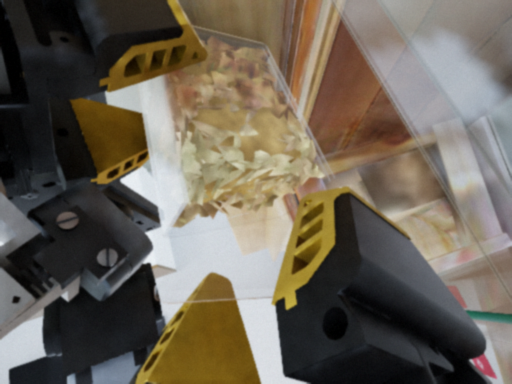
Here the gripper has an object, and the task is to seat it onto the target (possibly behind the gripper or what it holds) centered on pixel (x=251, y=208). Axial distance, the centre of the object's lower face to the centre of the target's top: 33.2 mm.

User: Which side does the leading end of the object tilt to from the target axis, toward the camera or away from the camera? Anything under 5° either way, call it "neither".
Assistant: away
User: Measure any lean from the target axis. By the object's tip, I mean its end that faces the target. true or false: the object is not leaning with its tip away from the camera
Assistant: false
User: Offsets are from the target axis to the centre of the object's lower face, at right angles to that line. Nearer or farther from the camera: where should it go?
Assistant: farther
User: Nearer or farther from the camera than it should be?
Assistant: nearer
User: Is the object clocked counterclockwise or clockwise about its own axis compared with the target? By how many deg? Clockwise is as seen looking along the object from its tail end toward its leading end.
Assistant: clockwise, 17°
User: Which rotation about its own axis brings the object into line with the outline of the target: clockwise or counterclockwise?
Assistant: counterclockwise
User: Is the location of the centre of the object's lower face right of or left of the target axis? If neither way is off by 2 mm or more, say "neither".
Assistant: neither
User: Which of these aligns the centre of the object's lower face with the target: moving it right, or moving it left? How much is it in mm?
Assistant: right, 0.2 mm
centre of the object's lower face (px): [268, 261]
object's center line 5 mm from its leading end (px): [272, 271]
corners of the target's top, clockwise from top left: [190, 190], [343, 176], [282, 217], [158, 240]
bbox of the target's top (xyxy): [158, 176, 343, 240]
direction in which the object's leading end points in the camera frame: [-0.29, -0.77, 0.56]
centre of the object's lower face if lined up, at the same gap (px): [269, 263]
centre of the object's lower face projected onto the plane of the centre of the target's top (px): [248, 201]
